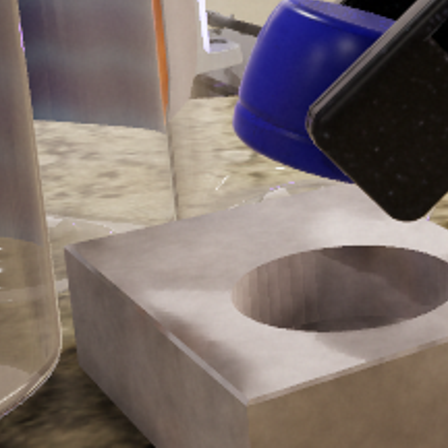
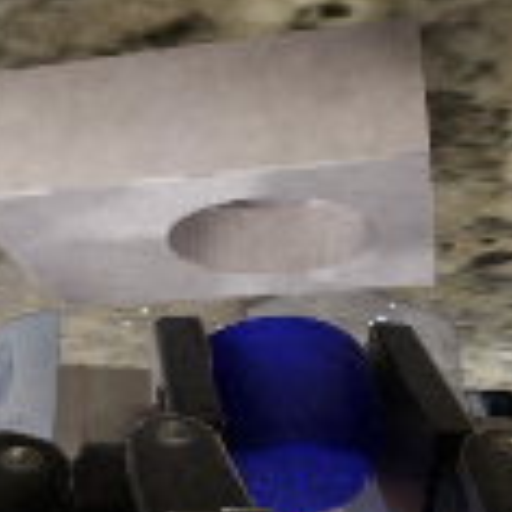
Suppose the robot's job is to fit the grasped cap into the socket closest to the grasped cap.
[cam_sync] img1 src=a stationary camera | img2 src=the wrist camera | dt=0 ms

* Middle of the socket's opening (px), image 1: (346, 284)
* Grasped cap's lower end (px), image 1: (327, 157)
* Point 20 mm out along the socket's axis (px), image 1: (339, 166)
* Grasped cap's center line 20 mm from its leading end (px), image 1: (361, 34)
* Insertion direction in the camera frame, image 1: [0.02, 0.96, 0.28]
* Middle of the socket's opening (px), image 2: (270, 239)
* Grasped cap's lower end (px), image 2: (274, 363)
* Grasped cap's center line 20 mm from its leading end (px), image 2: (285, 471)
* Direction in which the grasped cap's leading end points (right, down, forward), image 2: [0.02, -0.76, 0.65]
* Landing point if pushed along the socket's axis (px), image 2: (271, 243)
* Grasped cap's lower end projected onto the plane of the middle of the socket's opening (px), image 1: (335, 287)
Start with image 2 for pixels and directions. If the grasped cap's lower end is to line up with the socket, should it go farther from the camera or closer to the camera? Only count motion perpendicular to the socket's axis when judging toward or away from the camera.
Closer
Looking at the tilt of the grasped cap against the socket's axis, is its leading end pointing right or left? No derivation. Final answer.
Left
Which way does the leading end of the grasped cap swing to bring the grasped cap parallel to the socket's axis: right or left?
Right
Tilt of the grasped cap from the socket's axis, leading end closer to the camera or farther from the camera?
Farther
